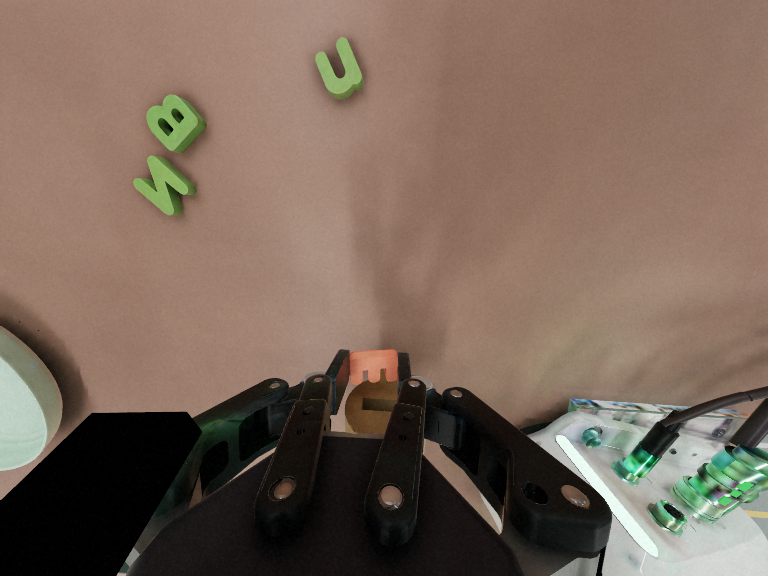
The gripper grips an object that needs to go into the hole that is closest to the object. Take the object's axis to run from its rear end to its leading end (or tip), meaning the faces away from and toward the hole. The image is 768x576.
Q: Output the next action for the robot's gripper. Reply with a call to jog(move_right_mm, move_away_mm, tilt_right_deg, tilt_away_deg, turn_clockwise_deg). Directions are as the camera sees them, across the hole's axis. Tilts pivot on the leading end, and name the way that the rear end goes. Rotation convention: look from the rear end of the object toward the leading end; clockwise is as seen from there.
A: jog(10.3, -8.8, 1, 0, 11)

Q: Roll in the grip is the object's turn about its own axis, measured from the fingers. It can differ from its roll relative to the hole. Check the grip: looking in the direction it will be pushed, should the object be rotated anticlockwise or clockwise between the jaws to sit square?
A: It should be rotated clockwise between the jaws.

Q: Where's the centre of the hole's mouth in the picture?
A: (387, 405)

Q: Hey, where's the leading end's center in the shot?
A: (373, 379)

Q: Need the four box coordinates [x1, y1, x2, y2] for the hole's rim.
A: [361, 397, 413, 413]

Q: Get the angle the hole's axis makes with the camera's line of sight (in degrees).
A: 44.4°

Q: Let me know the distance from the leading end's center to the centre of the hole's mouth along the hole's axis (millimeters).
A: 12.6 mm

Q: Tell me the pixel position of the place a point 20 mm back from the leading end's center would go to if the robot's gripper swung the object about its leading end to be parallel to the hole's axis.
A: (374, 354)

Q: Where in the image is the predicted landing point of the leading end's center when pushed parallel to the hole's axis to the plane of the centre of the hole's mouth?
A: (372, 394)
